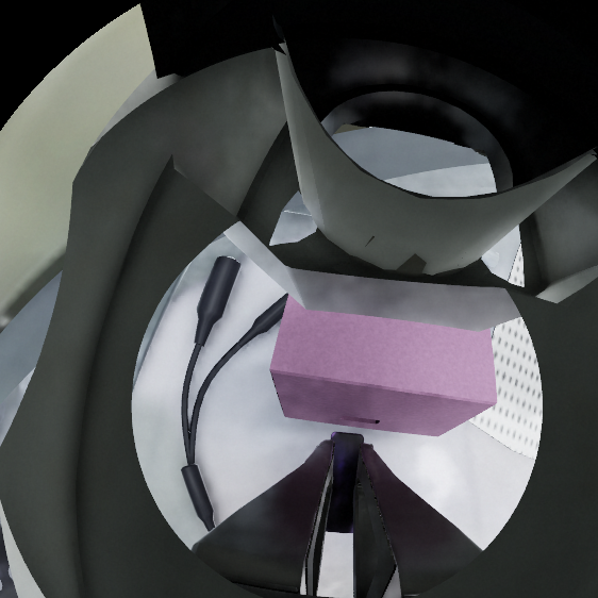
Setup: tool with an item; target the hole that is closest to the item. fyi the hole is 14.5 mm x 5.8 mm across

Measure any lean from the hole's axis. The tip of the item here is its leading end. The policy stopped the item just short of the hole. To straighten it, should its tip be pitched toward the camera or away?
Its tip should be pitched away from the camera.
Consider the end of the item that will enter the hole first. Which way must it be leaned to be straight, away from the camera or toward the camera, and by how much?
Away from the camera, 9°
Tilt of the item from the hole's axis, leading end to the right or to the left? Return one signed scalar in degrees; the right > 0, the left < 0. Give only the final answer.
-1
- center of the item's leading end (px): (347, 432)
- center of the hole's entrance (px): (360, 420)
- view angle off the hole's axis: 74°
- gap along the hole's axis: 4.8 mm
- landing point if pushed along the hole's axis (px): (349, 420)
